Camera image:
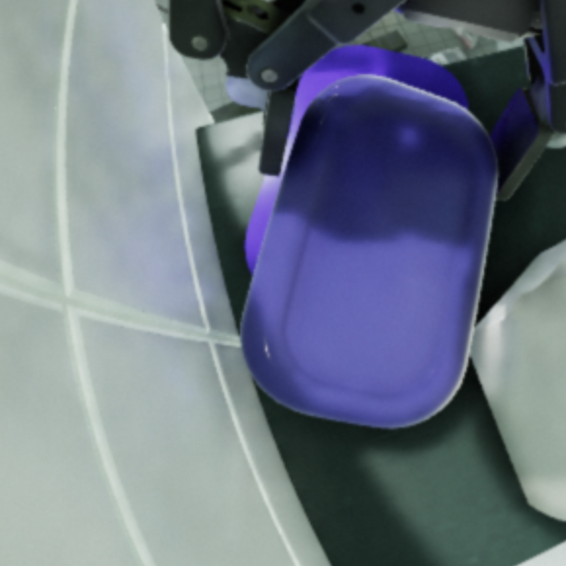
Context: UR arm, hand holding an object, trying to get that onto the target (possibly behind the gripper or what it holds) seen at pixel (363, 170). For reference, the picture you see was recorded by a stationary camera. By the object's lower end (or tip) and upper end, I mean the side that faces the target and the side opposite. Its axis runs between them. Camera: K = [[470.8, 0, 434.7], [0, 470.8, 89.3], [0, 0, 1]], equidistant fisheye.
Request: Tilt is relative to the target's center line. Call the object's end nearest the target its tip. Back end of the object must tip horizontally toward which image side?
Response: Left

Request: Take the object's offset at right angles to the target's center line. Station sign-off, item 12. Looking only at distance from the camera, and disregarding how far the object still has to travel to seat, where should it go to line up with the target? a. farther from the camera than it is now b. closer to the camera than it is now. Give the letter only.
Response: a

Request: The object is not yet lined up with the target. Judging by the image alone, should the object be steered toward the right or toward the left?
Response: Toward the left

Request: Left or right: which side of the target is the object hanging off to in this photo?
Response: right

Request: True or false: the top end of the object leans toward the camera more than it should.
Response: True

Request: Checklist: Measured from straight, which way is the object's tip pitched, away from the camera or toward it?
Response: The tip is pitched 6.7° away from the camera.
